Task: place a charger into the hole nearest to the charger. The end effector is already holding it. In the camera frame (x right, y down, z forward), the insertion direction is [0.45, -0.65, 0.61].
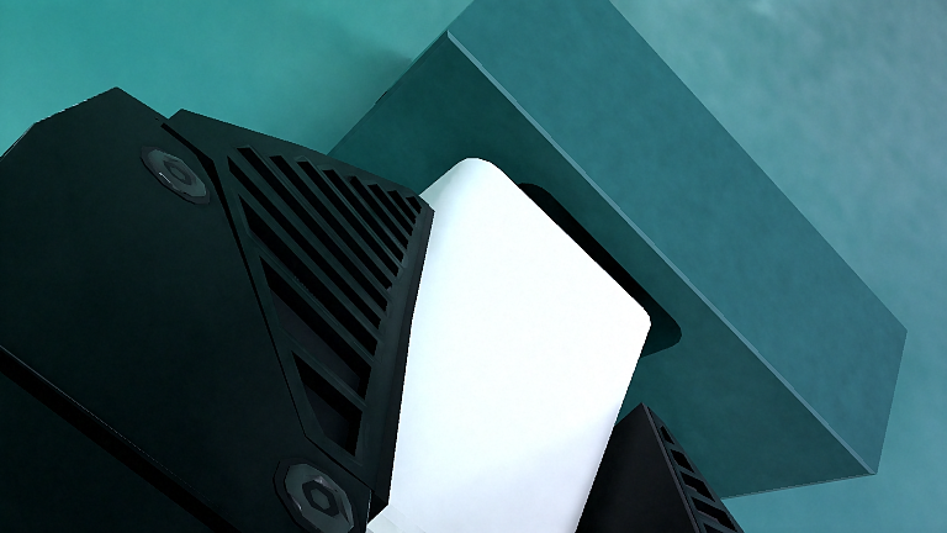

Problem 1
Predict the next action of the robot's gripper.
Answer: Tilt the charger's back end 3° left and 4° away from the camera, pivoting on its leading end. Move the charger 7.4 mm right and 17.7 mm away from the camera. Then push it straight in.

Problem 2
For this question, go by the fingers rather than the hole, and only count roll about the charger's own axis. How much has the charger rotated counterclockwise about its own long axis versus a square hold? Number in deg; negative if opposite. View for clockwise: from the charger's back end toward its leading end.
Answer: 0

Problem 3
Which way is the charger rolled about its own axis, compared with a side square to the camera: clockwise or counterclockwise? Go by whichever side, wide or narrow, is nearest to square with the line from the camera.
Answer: clockwise
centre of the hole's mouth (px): [564, 284]
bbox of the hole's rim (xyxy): [445, 174, 693, 375]
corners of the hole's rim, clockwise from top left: [445, 233], [530, 174], [693, 339], [592, 375]
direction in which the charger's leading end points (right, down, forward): [0.39, -0.65, 0.66]
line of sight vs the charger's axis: 47°
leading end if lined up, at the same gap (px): [527, 347]
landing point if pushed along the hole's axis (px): [563, 204]
